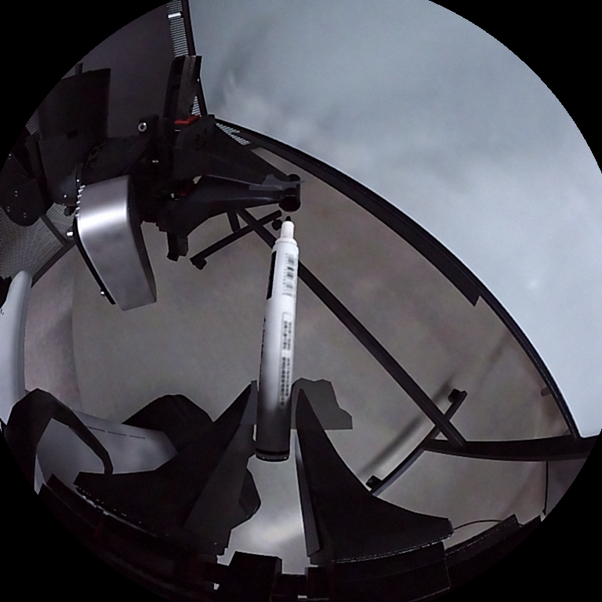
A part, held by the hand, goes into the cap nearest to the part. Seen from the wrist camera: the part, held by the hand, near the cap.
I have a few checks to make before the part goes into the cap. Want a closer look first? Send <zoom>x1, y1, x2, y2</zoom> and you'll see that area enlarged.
<zoom>240, 190, 340, 290</zoom>
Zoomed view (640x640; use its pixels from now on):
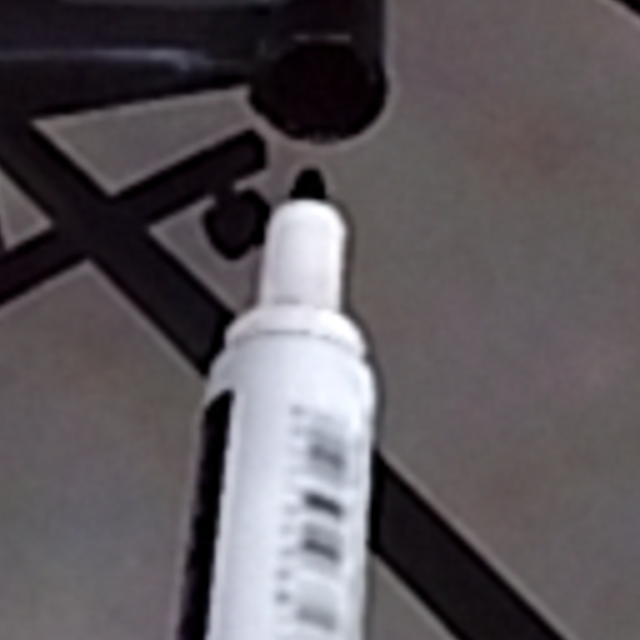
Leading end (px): (311, 170)
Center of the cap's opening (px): (319, 90)
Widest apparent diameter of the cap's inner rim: 112 px
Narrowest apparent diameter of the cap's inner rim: 91 px
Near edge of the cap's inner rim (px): (325, 43)
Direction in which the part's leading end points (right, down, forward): [0.04, -0.92, 0.39]
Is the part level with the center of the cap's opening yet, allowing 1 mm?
No
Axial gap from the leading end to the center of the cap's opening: 10.3 mm
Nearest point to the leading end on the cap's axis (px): (312, 144)
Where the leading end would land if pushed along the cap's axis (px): (318, 115)
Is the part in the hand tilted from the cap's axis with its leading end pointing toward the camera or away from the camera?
Toward
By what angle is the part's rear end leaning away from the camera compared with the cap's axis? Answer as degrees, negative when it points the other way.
10
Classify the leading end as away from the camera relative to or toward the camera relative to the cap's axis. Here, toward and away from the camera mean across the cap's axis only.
Away
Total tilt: 10°
